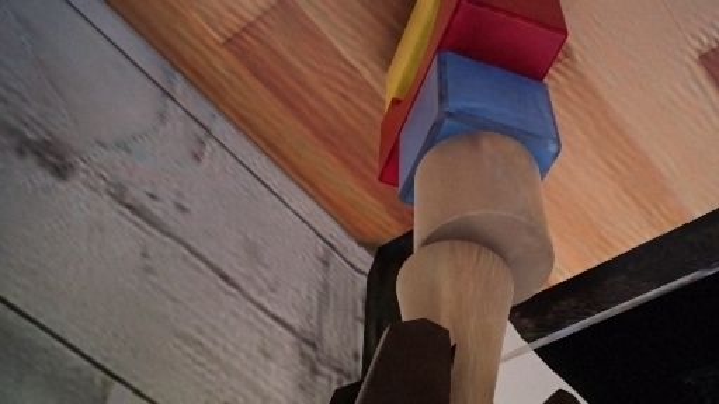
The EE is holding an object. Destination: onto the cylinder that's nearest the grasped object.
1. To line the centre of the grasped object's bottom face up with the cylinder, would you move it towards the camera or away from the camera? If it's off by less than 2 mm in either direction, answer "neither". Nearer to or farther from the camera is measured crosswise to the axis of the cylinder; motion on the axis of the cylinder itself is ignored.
towards
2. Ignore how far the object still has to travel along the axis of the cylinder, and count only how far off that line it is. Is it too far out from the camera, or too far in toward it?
Too far out from the camera, 2.6 mm.
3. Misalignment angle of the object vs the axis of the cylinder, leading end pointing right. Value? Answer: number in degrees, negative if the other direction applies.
1
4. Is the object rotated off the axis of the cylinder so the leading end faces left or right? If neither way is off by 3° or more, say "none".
none
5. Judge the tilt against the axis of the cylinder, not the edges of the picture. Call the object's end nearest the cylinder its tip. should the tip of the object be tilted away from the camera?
no
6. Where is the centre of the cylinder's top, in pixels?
[483, 265]
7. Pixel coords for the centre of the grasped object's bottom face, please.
[454, 287]
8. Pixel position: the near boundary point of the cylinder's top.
[481, 211]
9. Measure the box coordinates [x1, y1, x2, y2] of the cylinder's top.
[413, 212, 555, 313]
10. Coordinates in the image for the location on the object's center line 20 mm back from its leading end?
[454, 351]
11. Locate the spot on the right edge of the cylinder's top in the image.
[555, 261]
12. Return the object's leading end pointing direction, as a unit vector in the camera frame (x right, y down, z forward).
[0.09, -0.53, 0.85]
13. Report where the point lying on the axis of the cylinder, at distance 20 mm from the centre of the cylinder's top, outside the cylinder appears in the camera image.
[490, 337]
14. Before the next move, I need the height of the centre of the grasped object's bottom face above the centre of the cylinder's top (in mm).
3.3
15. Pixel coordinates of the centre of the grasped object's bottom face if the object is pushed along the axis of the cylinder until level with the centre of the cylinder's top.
[454, 275]
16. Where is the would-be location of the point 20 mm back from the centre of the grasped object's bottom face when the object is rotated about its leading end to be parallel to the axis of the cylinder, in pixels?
[458, 361]
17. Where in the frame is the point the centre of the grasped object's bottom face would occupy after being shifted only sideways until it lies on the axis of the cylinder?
[484, 276]
